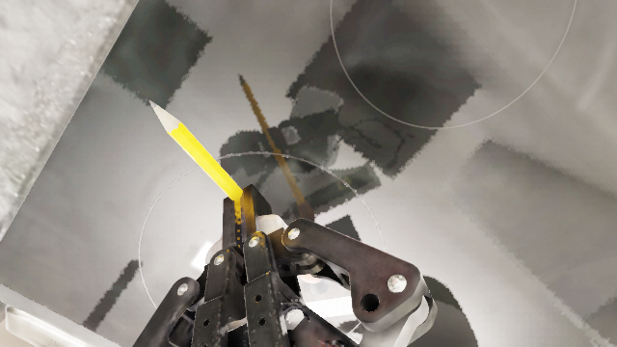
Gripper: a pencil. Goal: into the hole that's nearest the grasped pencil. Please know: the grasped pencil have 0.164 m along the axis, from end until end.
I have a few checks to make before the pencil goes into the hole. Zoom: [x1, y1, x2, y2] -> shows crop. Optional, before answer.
[260, 230, 360, 330]
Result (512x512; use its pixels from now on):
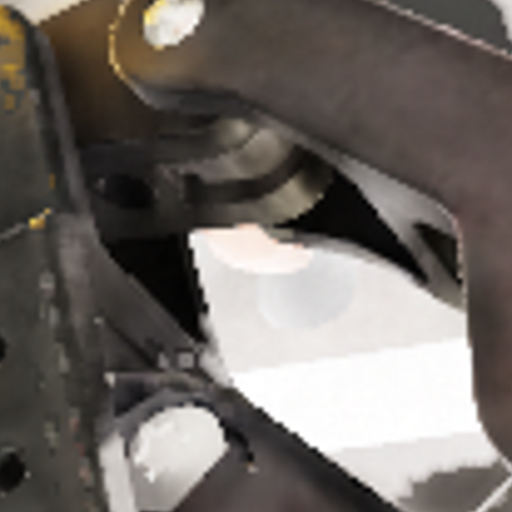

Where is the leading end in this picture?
[286, 257]

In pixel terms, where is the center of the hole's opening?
[305, 283]

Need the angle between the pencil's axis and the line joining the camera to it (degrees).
36°

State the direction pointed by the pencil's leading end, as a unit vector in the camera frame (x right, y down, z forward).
[0.43, 0.64, 0.64]

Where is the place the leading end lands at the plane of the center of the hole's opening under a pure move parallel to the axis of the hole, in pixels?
[299, 268]

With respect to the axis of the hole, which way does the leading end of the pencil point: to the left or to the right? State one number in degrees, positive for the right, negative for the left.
3
